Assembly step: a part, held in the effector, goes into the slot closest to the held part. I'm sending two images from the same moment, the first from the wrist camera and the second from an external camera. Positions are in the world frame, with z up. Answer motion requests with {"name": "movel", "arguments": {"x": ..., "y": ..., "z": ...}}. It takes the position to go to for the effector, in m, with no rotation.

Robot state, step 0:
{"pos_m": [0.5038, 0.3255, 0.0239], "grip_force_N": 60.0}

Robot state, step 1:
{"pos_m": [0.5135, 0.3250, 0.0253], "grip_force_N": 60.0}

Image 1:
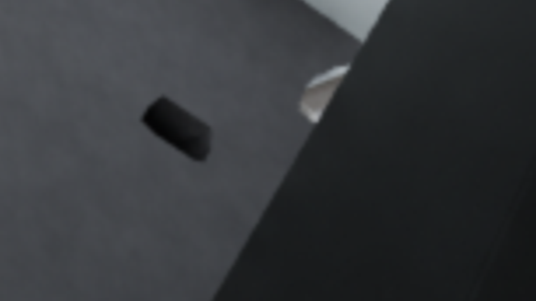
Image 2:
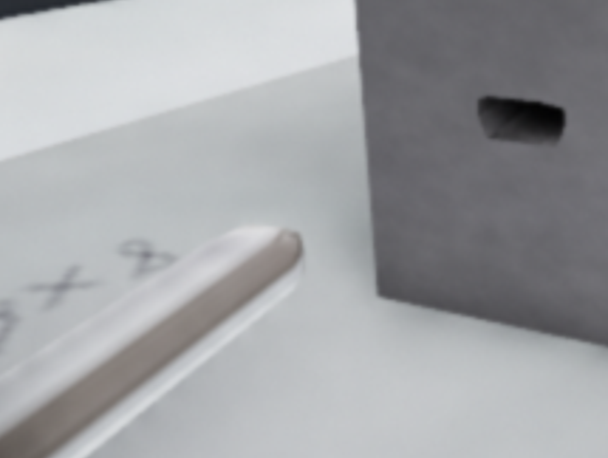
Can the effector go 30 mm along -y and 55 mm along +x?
{"name": "movel", "arguments": {"x": 0.5685, "y": 0.2950, "z": 0.0253}}
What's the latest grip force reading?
60.0 N
